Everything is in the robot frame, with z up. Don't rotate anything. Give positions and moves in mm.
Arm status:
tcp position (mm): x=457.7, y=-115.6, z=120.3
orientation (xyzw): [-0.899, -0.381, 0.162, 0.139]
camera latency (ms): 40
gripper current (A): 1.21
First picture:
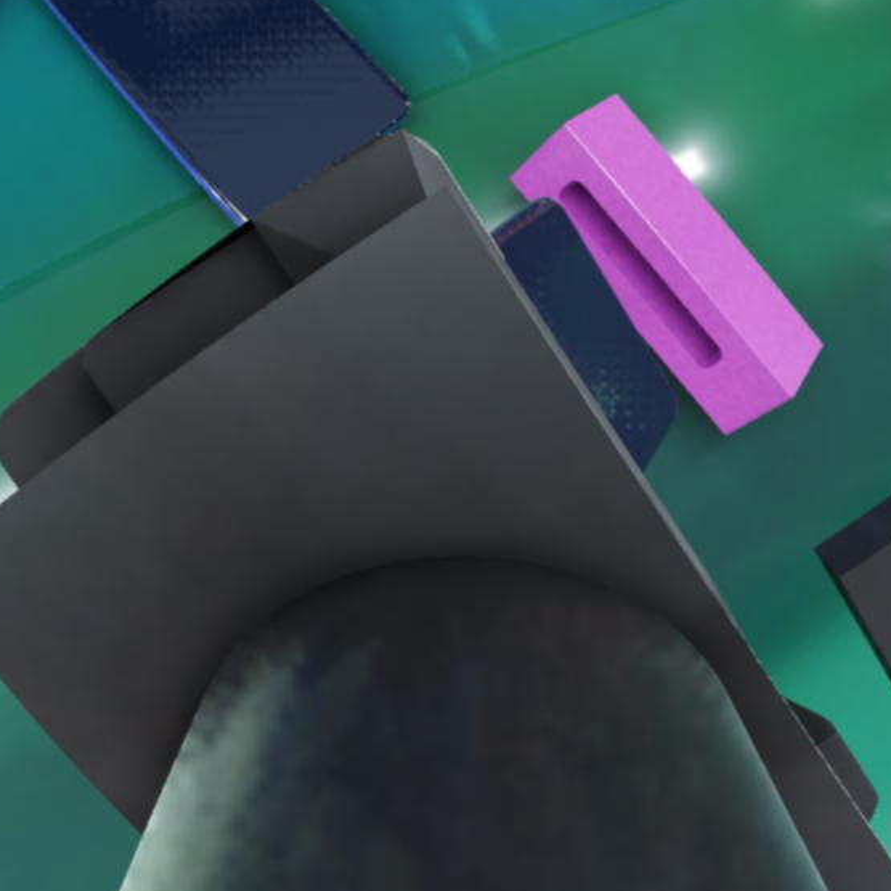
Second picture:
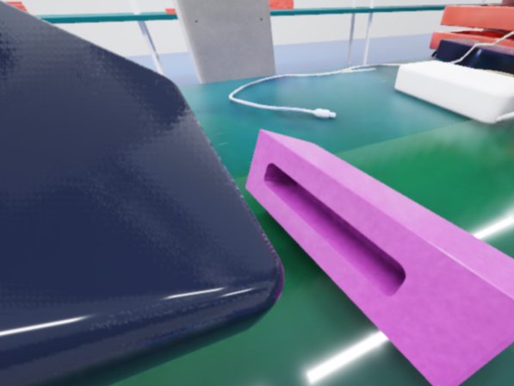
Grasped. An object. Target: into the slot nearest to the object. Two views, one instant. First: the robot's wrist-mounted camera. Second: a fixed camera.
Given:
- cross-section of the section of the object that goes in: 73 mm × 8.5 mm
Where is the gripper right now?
x=457.7, y=-115.6, z=120.3
